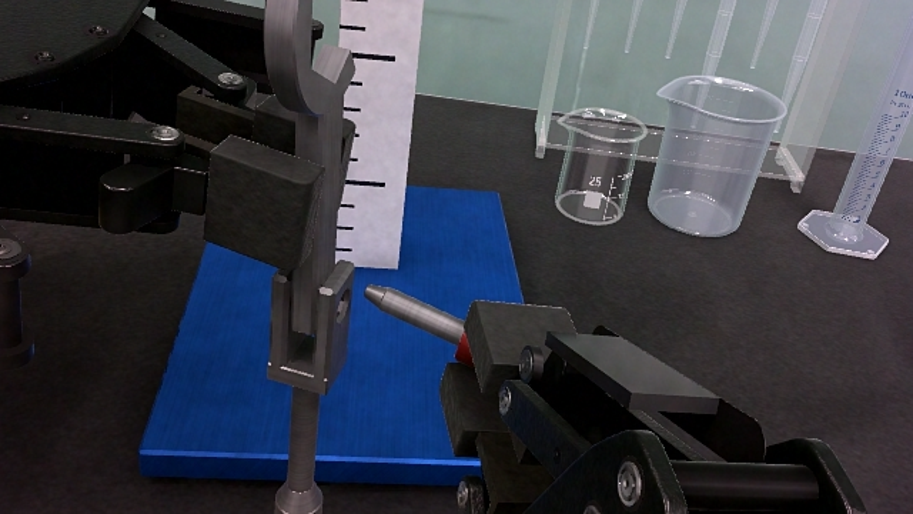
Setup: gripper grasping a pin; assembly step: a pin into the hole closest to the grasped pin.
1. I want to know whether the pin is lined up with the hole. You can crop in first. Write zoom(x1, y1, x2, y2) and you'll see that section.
zoom(320, 170, 510, 360)
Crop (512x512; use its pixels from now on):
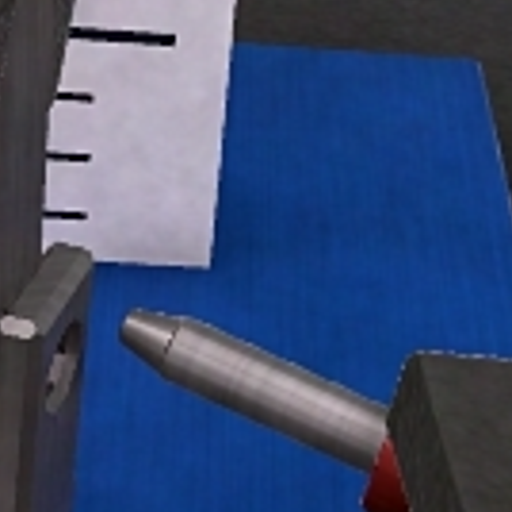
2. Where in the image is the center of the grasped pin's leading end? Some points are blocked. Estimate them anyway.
[124, 324]
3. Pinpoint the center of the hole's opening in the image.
[62, 365]
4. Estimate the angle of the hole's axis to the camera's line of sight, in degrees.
75.6°
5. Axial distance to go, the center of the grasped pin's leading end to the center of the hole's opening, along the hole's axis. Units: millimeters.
3.3 mm
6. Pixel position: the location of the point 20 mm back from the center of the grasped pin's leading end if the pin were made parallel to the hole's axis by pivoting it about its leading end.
[384, 396]
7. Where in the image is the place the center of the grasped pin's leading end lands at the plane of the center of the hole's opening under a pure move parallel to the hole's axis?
[82, 312]
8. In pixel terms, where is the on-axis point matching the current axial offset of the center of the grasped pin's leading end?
[105, 377]
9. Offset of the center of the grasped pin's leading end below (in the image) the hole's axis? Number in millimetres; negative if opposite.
-4.1
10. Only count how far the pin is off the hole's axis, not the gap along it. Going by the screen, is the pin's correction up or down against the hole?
The correction is down on the screen.
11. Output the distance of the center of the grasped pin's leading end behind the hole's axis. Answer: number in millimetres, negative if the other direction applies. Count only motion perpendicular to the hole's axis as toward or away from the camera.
+1.4
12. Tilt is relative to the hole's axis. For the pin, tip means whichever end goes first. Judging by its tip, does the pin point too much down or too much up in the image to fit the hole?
up
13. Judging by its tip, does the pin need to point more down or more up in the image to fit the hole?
down
